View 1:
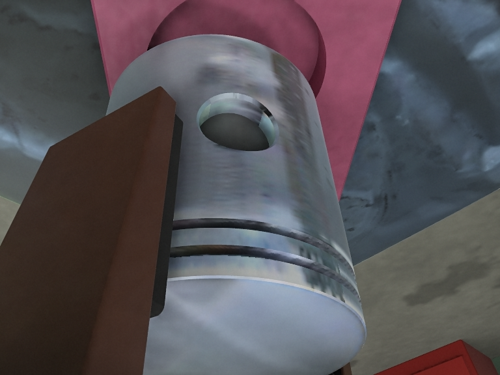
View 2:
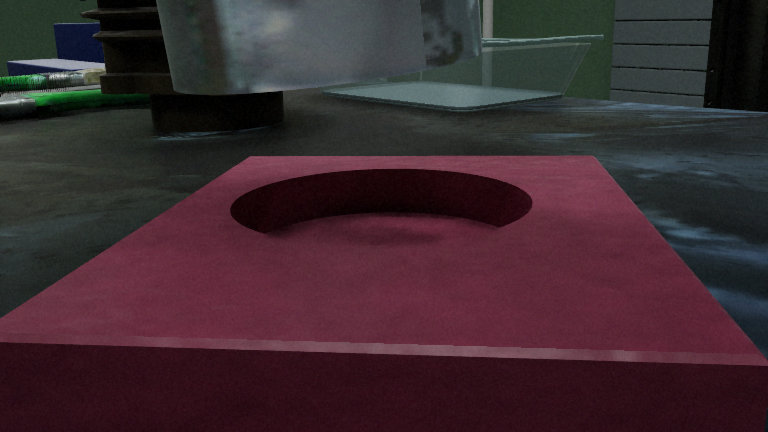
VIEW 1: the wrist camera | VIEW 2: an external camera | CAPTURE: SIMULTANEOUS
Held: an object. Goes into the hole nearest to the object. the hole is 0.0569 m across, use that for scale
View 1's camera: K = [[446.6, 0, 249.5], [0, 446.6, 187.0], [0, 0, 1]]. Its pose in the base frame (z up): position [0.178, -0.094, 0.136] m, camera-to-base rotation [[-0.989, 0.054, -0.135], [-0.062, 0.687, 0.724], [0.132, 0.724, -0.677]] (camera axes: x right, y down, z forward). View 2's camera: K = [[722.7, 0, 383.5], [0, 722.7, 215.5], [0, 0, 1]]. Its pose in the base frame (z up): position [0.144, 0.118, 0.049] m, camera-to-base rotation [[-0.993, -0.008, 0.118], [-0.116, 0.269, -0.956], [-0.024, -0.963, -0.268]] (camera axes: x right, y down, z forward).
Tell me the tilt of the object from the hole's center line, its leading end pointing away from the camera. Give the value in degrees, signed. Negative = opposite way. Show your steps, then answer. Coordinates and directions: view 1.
If it were straight, the object would be seen about 39° from end-on
It's seen about 42° from end-on
Its rear end leans 42 - 39 = 3° away from the camera, so its leading end points towards the camera
Answer: -3
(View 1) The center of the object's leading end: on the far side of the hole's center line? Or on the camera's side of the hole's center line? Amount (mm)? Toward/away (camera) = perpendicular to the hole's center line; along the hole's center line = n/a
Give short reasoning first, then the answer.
View 1: leading end at (214, 127), hole at (237, 76)
View 2: leading end at (329, 66), hole at (381, 199)
Let g be the gap along the axis, d the offset away from view 1's camera, and s the offset to the right in view 1
s ≈ -8.9 mm
In view 1 it looks 12.1 mm out along the axis: 0.55 g + 0.83 d + 0.05 s = 12.1
In view 2 it looks 24.6 mm out along the axis: 0.97 g - 0.25 d + 0.01 s = 24.6
Solving: g = 25.1 mm, d = -1.5 mm
Answer: 1.5 mm to the camera's side
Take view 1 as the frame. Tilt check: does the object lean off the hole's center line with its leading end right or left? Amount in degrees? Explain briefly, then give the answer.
Leading end at (214, 127)
50 mm back along its center line: (213, 295)
If it were straight, that would be at (234, 288)
The difference has a component of 22.5 px left
At about 5.03 px/mm, that's 22.5 / 5.03 = 4.5 mm
Its rear end leans asin(4.5 / 50) = 5° that way, so its leading end points right
Answer: 5 degrees right
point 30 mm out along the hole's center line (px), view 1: (249, 138)
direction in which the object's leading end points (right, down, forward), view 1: [-0.05, -0.76, 0.65]
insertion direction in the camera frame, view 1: [-0.13, -0.72, 0.68]
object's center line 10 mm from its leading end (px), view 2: (321, 10)
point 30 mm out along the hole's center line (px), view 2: (377, 38)
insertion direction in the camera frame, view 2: [0.02, 0.96, 0.27]
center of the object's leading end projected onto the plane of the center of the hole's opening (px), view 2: (335, 198)
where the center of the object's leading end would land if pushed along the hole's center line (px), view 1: (208, 76)
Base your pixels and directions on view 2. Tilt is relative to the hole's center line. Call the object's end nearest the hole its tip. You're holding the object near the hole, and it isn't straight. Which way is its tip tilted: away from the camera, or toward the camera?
away
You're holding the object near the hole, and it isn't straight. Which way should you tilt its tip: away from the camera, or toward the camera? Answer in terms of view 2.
toward
